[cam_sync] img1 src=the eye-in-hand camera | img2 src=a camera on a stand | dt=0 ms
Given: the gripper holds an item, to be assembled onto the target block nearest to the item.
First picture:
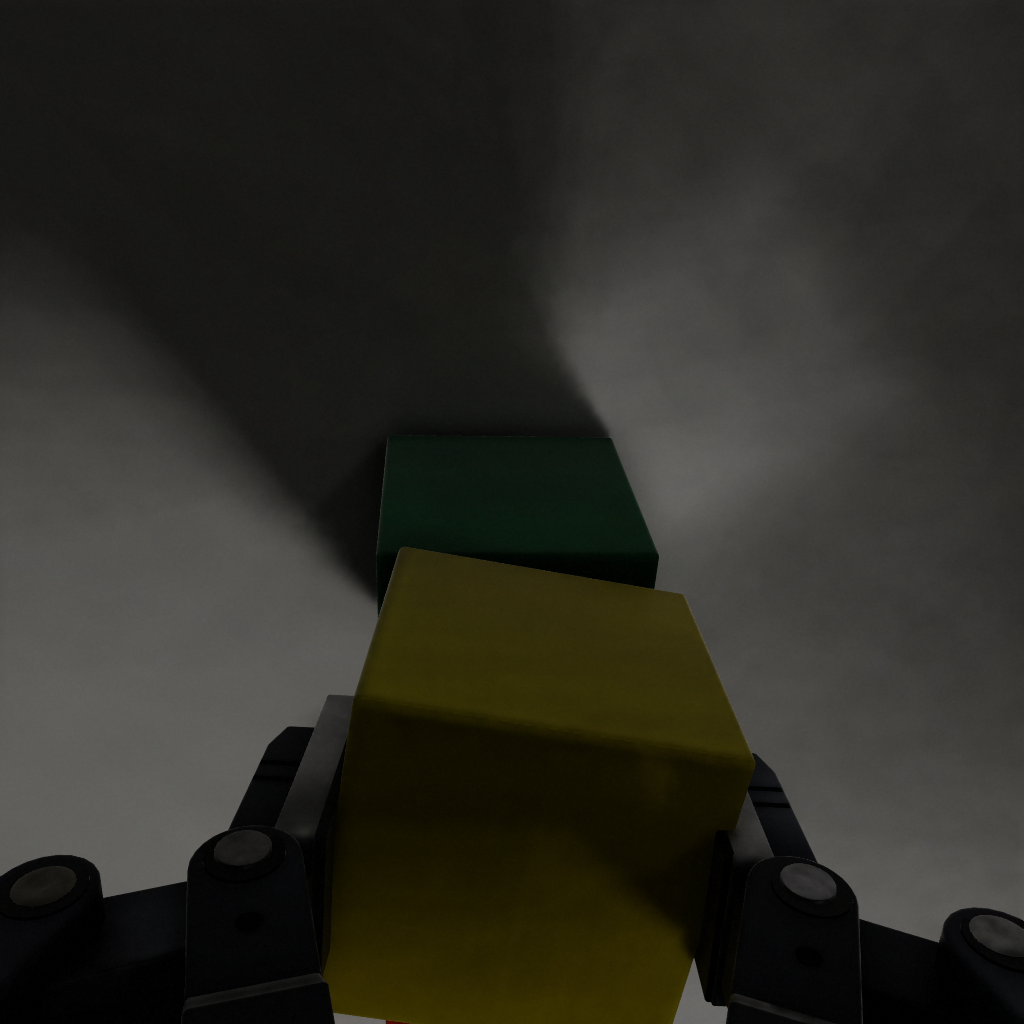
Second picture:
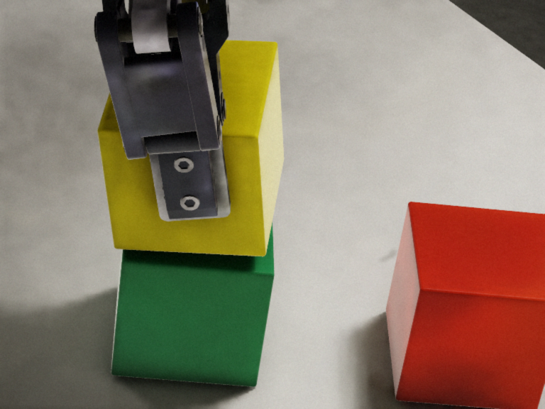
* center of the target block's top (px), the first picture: (513, 668)
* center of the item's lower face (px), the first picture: (517, 694)
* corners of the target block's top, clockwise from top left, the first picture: (374, 554), (662, 554), (630, 763), (380, 769)
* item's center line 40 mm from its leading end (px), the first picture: (519, 846)
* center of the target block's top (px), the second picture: (199, 222)
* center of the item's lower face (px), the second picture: (201, 203)
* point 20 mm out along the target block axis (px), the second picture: (205, 173)
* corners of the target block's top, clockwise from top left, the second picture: (128, 172), (272, 185), (275, 275), (121, 261)
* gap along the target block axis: 7.5 mm
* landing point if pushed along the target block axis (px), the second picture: (198, 221)
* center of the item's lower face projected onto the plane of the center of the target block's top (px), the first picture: (514, 667)
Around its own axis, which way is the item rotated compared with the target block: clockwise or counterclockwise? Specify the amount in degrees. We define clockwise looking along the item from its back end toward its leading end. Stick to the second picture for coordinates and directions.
clockwise, 8 degrees
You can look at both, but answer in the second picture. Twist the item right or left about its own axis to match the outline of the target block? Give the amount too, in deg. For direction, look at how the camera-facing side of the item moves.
right, 8 degrees
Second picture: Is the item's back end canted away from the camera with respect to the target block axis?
no
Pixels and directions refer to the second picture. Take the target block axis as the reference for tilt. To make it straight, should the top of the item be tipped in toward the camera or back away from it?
It should be tipped 5 degrees back away from the camera.
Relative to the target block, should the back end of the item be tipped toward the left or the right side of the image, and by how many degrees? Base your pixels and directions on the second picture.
Toward the right side, 10 degrees
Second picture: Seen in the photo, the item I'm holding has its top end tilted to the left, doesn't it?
Yes
